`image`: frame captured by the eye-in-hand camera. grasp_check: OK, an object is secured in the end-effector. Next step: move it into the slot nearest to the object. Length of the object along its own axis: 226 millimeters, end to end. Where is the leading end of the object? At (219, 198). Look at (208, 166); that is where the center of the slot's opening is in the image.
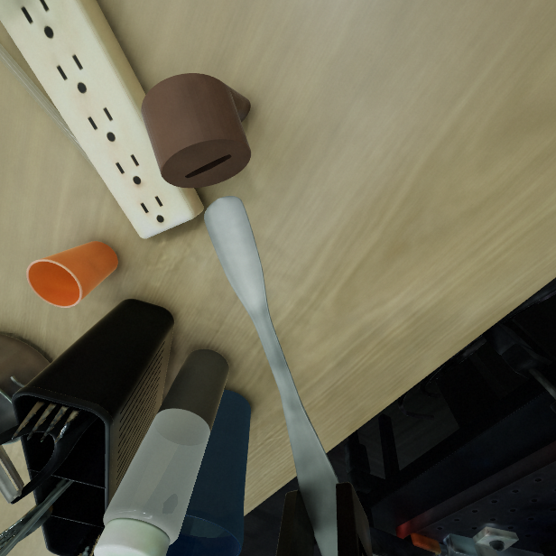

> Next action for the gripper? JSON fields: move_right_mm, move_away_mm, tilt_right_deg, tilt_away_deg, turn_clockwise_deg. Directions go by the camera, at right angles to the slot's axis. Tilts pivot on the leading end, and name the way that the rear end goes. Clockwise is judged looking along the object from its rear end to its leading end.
{"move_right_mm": 0.0, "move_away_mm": -4.1, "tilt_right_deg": -1, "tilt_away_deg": 2, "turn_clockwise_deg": 0}
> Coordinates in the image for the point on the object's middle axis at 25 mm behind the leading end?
(235, 244)
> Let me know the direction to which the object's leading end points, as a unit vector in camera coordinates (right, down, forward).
[-0.34, -0.94, 0.08]
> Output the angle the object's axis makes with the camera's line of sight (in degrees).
68
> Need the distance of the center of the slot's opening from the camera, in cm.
14.7 cm
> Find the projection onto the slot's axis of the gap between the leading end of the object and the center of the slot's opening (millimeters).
15.4
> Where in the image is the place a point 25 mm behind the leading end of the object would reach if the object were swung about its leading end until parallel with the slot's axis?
(234, 245)
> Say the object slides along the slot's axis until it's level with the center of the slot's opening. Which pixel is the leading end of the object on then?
(209, 170)
